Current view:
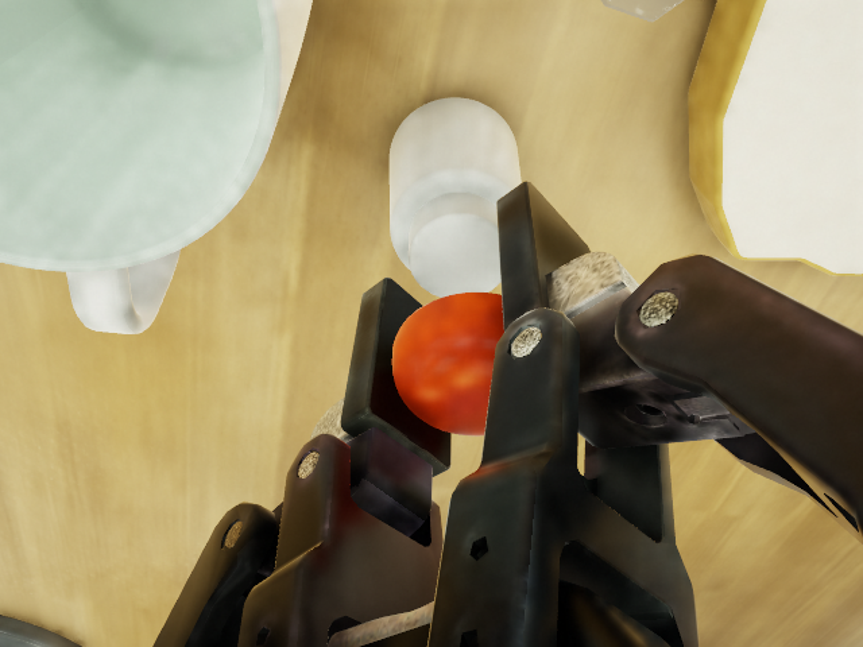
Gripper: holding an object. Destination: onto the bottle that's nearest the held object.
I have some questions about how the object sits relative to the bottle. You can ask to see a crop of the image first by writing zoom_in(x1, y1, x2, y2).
zoom_in(330, 110, 620, 400)
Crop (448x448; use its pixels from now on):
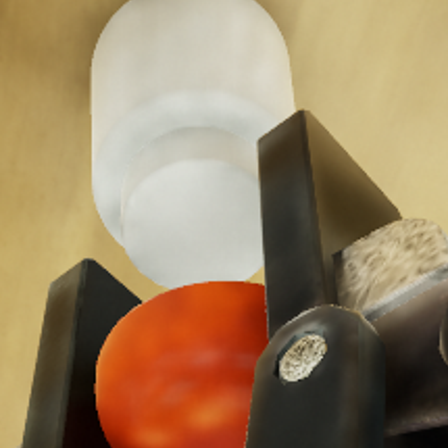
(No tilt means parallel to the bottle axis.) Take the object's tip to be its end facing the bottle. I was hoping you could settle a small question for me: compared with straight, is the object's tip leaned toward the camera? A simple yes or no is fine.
Yes
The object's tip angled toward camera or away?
toward
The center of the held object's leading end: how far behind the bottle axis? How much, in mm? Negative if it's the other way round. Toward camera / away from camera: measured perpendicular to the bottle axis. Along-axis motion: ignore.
1.3
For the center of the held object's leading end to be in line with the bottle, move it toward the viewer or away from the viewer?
toward
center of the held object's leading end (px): [224, 374]
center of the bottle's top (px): [199, 231]
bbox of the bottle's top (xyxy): [119, 160, 279, 296]
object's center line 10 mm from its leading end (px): [225, 439]
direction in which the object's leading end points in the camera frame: [0.03, -0.69, 0.73]
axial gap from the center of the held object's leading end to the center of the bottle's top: 29.0 mm
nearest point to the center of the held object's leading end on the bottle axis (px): [208, 367]
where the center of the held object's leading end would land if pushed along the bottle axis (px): [213, 238]
